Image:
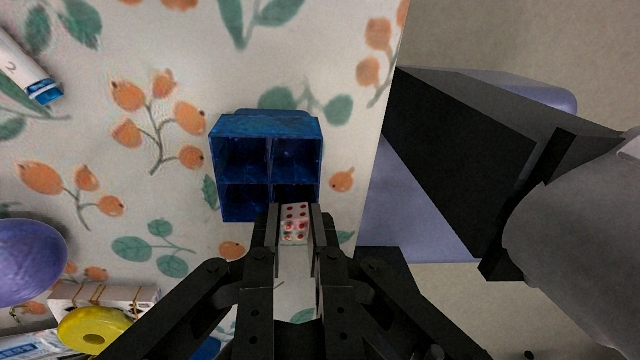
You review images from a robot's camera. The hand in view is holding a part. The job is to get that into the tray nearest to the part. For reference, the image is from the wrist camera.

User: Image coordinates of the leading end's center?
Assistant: [294, 212]
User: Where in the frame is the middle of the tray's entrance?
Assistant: [293, 203]
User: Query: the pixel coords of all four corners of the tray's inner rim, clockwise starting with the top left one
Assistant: [270, 184], [317, 184], [315, 220], [271, 221]
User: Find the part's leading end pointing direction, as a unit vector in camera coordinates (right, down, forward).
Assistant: [-0.10, -0.53, 0.84]
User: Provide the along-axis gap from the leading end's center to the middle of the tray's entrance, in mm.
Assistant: 12 mm
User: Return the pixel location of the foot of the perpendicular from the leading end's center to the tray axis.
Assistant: [294, 215]
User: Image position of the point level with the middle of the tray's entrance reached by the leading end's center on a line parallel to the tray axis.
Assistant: [294, 200]
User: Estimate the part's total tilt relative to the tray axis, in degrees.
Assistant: 1°
